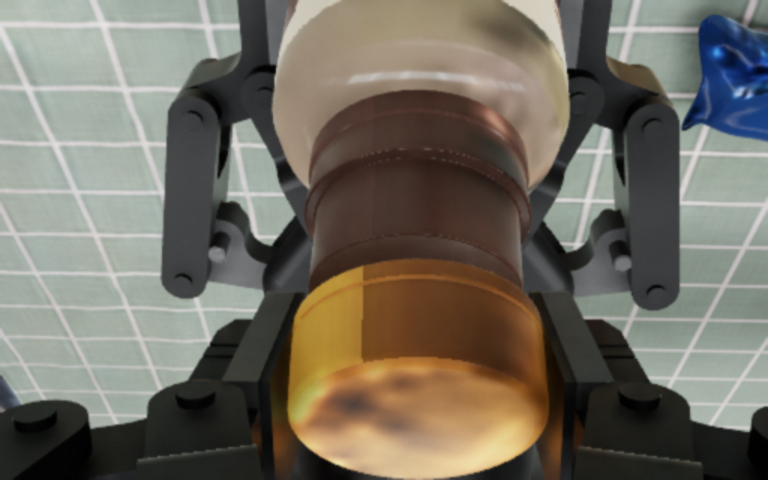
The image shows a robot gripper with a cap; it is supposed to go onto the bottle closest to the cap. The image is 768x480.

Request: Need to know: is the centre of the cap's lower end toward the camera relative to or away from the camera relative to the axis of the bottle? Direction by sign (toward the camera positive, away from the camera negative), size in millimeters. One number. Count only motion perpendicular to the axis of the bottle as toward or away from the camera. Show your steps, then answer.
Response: Leading end at [416, 334], bottle at [415, 298]
Gap along the axis ≈ 4.7 mm
Pushed straight on, it lands at [417, 309]
Its miss has a component of 10.6 px away from the camera
Scale that way ≈ 3.32 px/mm
Offset = 10.6 / 3.32 = 3.2 mm
=> -3.2
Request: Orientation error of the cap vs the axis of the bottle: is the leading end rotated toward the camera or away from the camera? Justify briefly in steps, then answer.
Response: If it were straight, the cap would be seen about 59° from end-on
It's seen about 57° from end-on
Its back end leans 59 - 57 = 2° toward the camera, so its leading end points away from the camera
=> Away
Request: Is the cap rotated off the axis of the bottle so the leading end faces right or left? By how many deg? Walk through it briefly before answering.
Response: Leading end at [416, 334]
10 mm back along its center line: [417, 389]
If it were straight, that would be at [416, 390]
The difference has a component of 1.1 px right
At about 6.52 px/mm, that's 1.1 / 6.52 = 0.2 mm
Its back end leans asin(0.2 / 10) = 1° that way, so its leading end points left
=> Left, 1°
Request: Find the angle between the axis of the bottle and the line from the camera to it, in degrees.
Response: 57°
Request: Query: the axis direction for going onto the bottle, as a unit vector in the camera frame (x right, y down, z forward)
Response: [0.03, -0.80, 0.60]
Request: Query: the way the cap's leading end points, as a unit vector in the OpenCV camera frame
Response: [0.02, -0.77, 0.63]
